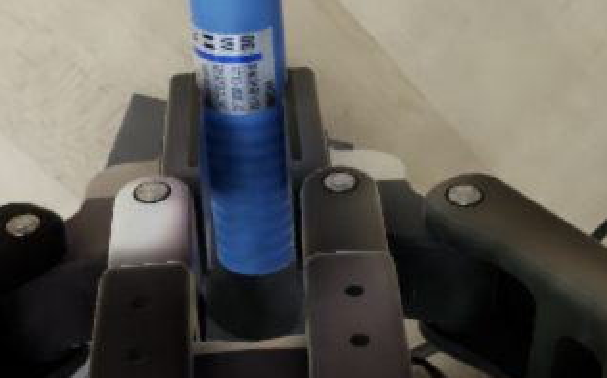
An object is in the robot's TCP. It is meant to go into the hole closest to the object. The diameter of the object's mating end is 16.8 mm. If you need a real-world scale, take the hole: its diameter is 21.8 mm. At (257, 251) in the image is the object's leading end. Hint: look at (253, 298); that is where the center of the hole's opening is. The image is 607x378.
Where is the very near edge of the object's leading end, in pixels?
(248, 276)
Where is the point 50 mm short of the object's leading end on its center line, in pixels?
(238, 30)
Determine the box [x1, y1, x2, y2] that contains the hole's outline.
[201, 258, 305, 341]
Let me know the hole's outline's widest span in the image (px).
105 px
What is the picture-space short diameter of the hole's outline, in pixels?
81 px
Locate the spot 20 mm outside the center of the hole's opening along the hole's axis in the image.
(271, 234)
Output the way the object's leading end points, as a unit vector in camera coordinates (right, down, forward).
[0.04, 0.83, 0.56]
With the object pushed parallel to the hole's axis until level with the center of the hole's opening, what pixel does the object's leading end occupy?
(252, 268)
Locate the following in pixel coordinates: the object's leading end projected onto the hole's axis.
(258, 281)
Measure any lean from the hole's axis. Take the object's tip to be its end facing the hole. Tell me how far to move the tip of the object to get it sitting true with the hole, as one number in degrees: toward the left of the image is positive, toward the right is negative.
16°
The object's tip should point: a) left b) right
a
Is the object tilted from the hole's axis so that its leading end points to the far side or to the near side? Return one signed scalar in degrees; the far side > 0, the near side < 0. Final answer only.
-9
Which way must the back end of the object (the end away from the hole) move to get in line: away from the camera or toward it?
Toward it
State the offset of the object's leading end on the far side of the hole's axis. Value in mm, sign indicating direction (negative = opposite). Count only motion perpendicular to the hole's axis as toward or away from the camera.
7.7
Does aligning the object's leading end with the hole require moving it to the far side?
no
